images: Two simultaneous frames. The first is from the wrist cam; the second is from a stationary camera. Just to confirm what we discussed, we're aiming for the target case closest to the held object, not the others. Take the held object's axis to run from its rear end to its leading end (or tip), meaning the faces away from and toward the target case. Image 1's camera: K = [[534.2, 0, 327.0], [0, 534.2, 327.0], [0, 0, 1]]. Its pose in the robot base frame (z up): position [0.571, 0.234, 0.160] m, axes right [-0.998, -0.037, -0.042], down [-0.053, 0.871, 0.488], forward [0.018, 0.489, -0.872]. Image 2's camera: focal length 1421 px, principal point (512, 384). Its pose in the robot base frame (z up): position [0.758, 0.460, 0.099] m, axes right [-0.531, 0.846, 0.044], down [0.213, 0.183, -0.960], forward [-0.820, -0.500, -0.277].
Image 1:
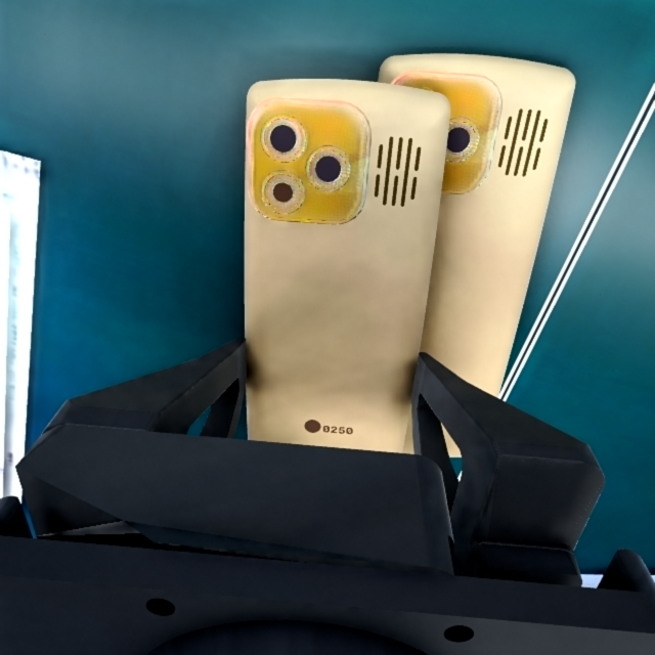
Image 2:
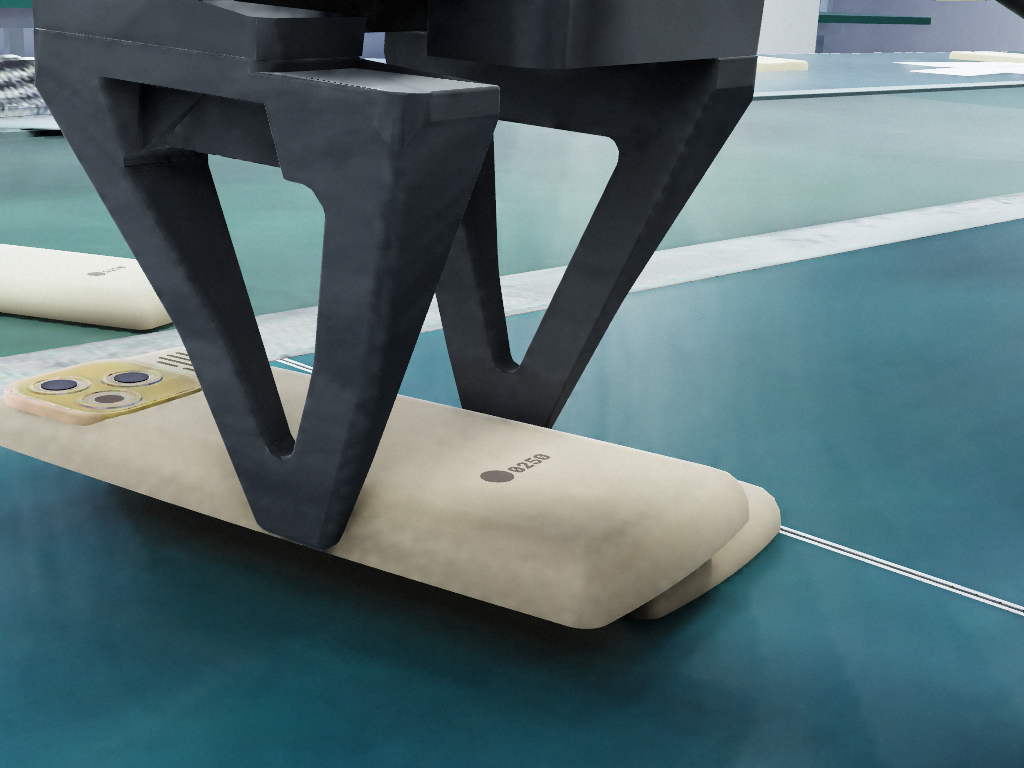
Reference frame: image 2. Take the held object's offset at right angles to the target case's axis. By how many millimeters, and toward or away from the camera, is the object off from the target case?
31 mm toward the camera.

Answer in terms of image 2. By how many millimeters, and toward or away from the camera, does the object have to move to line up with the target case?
31 mm away from the camera.

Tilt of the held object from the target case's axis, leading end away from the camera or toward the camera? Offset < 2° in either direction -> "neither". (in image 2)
neither

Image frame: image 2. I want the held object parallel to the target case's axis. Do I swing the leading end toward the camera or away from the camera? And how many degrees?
0°

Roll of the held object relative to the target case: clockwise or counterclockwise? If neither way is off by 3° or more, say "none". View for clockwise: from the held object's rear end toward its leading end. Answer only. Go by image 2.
none

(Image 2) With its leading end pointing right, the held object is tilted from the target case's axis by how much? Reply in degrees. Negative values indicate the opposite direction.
1
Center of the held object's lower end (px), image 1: (333, 320)
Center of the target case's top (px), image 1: (441, 300)
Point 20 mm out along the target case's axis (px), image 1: (451, 332)
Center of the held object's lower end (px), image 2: (342, 475)
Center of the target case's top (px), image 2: (418, 439)
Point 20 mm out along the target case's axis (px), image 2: (421, 341)
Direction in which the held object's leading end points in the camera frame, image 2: [-0.03, 0.96, 0.28]
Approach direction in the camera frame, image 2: [-0.04, 0.96, 0.28]
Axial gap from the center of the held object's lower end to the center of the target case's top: 3 mm
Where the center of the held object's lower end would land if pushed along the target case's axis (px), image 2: (342, 493)
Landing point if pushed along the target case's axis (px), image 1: (333, 314)

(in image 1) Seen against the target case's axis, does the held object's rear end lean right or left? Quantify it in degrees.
1° left

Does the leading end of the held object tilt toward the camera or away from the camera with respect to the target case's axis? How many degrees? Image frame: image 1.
1° away

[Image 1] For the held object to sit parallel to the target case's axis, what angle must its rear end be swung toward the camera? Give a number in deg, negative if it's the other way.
-1
